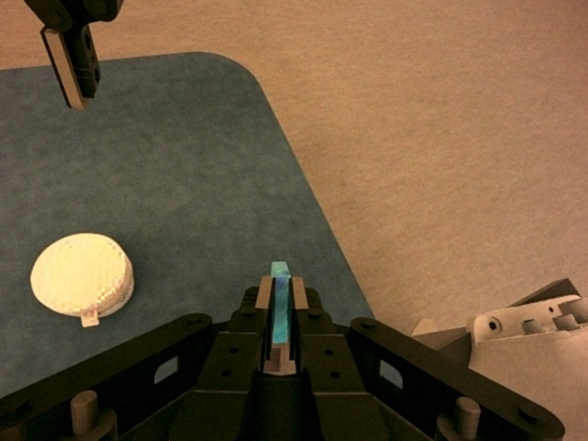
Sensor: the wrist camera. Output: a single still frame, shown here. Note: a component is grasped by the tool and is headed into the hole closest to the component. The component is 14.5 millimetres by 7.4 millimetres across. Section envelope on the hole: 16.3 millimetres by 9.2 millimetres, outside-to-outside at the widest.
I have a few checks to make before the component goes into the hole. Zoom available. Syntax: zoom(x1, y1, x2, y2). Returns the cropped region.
zoom(190, 220, 360, 390)
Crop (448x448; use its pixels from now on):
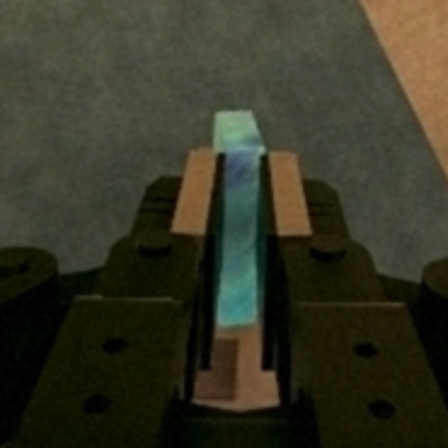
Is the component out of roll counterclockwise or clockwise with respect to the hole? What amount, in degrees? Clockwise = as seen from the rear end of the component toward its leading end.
Counterclockwise, 10.3 degrees
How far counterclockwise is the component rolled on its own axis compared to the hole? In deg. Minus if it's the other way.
10.3
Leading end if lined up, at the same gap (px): [221, 317]
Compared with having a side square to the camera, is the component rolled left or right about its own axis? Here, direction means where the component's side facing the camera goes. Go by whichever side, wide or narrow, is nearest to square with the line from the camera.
Right
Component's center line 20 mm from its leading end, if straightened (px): [237, 224]
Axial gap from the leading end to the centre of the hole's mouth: 14 mm
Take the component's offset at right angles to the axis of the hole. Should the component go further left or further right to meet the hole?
left
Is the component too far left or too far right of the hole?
right
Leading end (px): [231, 300]
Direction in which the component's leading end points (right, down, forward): [-0.05, 0.92, 0.39]
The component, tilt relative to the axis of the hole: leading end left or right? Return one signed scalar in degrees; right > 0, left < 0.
1.4
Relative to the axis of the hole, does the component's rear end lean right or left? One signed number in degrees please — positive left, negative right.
1.4
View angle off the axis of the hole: 42.6 degrees
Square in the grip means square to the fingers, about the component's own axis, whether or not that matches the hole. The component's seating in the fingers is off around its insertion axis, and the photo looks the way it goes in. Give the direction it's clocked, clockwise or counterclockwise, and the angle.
counterclockwise, 11.3°
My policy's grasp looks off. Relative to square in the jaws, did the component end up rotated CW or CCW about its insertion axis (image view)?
CCW
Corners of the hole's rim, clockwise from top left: [197, 337], [239, 339], [239, 400], [193, 399]
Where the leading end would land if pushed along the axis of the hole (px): [227, 350]
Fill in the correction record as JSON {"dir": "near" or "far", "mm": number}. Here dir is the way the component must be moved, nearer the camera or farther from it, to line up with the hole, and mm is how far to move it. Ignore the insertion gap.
{"dir": "near", "mm": 5}
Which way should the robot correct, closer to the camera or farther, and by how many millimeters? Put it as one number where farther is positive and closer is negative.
-5 mm
